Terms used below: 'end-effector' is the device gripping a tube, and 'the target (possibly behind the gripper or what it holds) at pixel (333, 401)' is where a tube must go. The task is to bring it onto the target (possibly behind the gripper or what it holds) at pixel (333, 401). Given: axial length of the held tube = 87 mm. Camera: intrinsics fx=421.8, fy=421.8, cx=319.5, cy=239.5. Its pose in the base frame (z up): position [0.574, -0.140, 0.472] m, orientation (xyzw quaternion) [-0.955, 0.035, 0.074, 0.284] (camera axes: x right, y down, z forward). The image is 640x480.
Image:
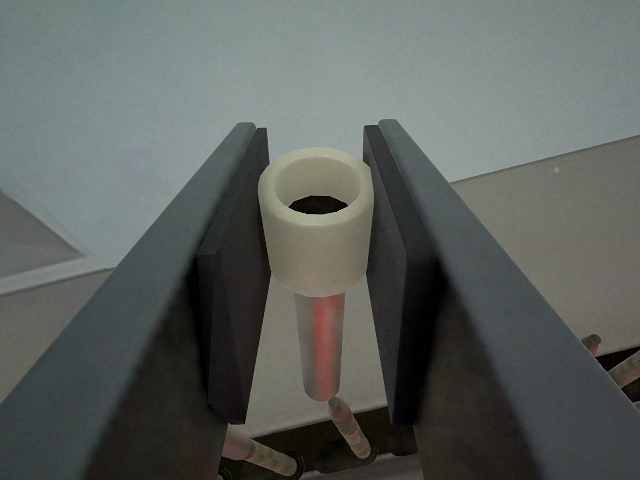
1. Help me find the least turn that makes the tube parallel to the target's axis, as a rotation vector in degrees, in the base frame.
[9, -9, 0]
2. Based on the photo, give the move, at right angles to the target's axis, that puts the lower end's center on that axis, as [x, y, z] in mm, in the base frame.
[0.0, 0.0, 0.0]
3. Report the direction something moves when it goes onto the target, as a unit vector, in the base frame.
[0.00, 0.00, -1.00]
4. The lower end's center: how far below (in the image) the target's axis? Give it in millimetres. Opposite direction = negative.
0.0
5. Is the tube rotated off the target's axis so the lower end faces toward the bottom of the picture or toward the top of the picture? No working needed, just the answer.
Down
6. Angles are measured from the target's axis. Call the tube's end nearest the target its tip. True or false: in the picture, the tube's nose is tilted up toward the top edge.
False
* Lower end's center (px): (321, 383)
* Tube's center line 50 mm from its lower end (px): (319, 297)
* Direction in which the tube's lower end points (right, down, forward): [0.01, 0.67, 0.74]
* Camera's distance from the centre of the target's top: 17.4 cm
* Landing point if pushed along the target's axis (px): (333, 402)
